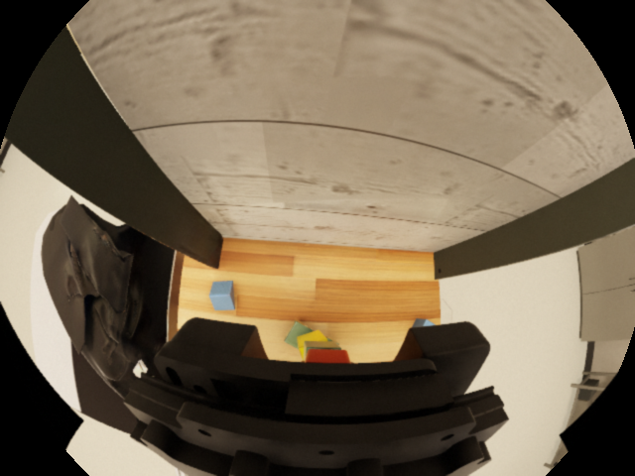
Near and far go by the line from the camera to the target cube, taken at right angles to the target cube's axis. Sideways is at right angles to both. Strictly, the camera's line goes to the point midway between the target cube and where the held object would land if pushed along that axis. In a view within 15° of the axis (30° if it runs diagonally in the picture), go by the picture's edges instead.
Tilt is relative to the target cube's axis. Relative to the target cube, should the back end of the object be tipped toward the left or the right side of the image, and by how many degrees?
Toward the right side, 10 degrees
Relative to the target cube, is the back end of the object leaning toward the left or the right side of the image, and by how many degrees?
Toward the left side, 10 degrees
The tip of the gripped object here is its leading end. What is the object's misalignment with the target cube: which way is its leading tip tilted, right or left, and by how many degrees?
Right, 10 degrees
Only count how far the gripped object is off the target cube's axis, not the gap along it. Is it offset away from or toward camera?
Toward
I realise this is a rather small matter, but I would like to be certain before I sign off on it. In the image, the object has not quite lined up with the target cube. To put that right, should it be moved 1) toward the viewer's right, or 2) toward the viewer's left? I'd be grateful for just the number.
2
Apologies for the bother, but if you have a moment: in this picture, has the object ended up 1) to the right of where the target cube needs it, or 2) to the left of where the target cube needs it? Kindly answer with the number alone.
1
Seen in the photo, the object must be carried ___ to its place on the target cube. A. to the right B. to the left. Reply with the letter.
B
